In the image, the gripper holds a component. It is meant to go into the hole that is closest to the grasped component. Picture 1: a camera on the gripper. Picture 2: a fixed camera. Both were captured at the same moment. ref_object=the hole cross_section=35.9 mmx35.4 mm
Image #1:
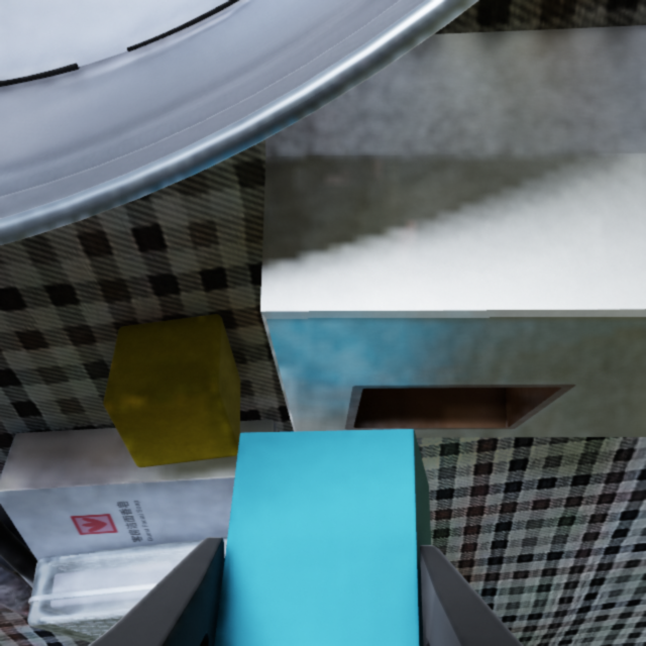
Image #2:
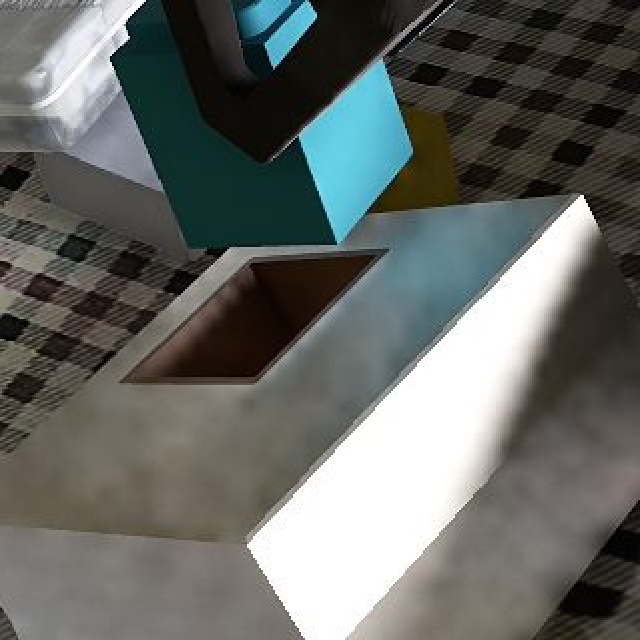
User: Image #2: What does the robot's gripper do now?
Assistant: Swing the component's rear end 9 degrees to the left and 6 degrees further from the camera, pivoting on its leading end. Turn it 13 degrees clockwise, as seen from its rear end. Move the component 17.7 mm to the left and 11.7 mm nearer to the camera. Then guide it straight in.

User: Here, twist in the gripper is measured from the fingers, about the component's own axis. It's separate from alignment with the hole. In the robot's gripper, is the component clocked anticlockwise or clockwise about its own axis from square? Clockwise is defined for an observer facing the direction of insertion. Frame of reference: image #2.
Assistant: Anticlockwise
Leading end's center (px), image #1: [341, 459]
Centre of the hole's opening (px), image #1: [444, 410]
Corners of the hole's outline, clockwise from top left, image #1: [360, 387], [562, 387], [510, 427], [353, 428]
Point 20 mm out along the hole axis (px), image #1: [451, 512]
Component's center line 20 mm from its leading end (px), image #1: [335, 566]
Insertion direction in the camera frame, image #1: [0.00, -0.94, 0.35]
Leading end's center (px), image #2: [301, 200]
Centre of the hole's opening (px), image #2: [252, 316]
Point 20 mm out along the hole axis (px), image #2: [198, 223]
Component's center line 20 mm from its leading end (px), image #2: [266, 102]
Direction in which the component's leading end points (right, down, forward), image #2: [0.34, 0.82, 0.46]
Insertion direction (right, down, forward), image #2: [0.49, 0.79, 0.36]
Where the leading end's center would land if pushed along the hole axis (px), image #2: [327, 246]
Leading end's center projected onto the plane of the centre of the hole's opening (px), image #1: [340, 409]

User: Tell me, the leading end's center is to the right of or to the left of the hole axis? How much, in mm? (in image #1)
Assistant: Left, 21.0 mm

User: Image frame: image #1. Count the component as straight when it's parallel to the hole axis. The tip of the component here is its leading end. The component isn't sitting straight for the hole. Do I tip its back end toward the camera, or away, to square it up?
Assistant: Away

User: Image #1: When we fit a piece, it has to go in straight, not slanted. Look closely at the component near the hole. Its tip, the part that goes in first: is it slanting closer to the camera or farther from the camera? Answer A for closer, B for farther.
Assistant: B

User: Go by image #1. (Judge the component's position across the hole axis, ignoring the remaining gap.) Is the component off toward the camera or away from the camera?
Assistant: toward the camera

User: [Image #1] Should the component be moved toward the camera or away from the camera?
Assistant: away from the camera
